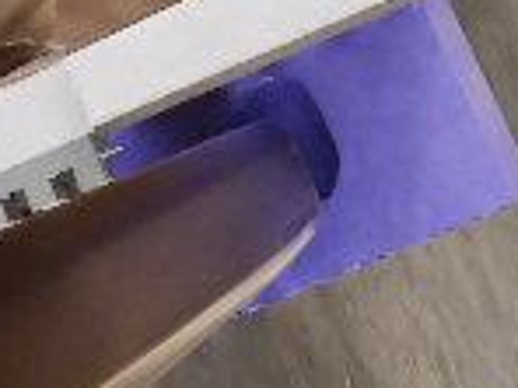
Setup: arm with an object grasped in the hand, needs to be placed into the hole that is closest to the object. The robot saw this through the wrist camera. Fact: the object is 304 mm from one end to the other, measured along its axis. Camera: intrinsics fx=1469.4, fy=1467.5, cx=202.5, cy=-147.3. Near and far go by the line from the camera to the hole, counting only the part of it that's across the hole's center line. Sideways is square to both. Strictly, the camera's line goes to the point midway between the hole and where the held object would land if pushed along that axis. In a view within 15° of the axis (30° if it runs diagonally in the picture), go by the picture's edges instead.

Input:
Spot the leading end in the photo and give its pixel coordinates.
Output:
(267, 186)
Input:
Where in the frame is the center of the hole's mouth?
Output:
(283, 143)
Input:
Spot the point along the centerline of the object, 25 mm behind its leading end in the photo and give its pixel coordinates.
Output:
(244, 201)
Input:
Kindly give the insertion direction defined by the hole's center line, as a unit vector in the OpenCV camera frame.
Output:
[0.31, 0.05, 0.95]
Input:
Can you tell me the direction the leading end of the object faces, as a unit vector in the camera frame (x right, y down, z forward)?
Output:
[0.24, 0.10, 0.97]
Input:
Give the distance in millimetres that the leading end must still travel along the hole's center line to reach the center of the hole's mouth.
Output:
Unclear at this size: about 0 to 27 mm. A closer look would settle it.
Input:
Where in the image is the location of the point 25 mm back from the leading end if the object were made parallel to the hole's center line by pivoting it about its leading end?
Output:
(236, 206)
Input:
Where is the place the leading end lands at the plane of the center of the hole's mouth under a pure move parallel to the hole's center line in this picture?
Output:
(269, 185)
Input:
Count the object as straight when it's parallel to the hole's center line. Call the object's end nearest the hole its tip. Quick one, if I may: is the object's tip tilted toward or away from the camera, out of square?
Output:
Away
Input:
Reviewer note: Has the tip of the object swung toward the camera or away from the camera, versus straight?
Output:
The tip has swung 5° away from the camera.
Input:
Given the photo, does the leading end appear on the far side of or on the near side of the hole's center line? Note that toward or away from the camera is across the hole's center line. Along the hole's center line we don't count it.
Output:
Far side
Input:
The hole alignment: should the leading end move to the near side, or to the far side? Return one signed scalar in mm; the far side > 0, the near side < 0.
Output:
-7.9
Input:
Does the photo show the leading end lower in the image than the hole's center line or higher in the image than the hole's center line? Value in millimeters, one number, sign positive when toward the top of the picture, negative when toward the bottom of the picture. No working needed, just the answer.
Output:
-6.7
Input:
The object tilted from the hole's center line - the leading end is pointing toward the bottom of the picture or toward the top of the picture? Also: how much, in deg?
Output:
0°
